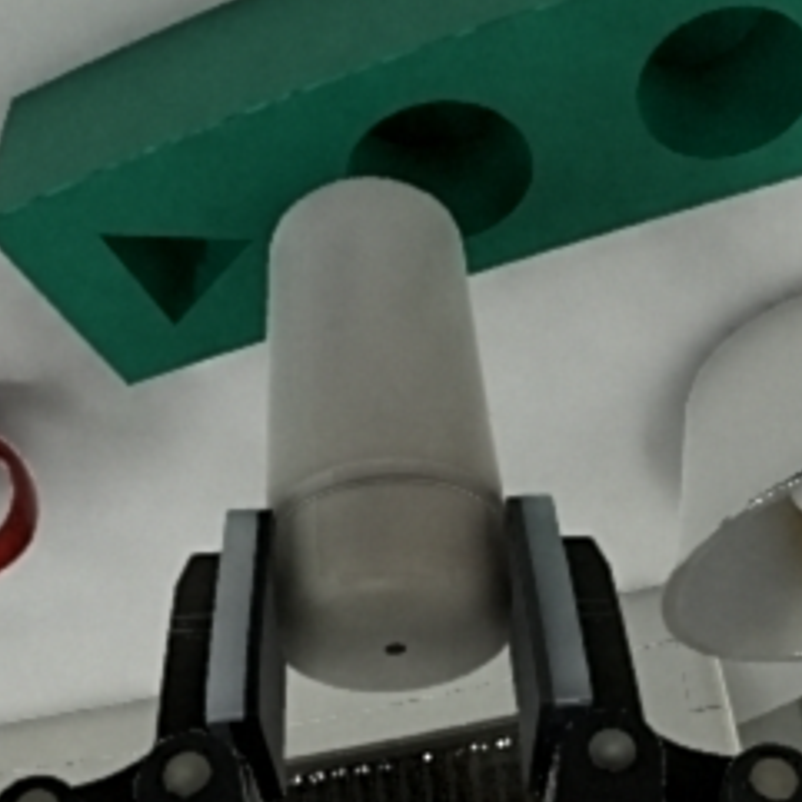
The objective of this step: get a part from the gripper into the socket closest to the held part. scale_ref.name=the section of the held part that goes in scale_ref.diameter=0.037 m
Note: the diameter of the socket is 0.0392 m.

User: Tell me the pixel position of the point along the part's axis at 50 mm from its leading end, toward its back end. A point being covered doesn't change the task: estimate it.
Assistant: [379, 449]

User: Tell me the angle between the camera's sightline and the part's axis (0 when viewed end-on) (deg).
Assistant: 40.7°

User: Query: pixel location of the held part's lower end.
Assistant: [365, 247]

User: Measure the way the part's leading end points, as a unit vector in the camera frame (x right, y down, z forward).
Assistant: [-0.06, -0.76, 0.65]

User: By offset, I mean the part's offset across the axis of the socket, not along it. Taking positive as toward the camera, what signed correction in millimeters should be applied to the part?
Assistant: -1.8 mm

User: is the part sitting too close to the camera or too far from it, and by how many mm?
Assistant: too close to the camera, 1.8 mm

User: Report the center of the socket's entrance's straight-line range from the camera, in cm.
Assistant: 22.6 cm

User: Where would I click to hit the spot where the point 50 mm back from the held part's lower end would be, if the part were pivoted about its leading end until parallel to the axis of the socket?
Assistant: [382, 462]

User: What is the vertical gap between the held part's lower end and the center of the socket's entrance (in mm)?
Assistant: 20.4 mm

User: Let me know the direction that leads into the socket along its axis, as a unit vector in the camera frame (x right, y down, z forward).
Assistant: [-0.07, -0.80, 0.59]

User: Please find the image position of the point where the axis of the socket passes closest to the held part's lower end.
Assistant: [450, 244]

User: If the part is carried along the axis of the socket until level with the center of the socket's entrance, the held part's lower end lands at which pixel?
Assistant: [359, 178]

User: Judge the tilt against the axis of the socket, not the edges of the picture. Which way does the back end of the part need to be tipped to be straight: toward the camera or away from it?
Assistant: The back end needs to be tipped away from the camera.

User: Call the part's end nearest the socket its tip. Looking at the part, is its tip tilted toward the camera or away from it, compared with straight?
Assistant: away

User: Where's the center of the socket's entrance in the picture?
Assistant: [439, 175]
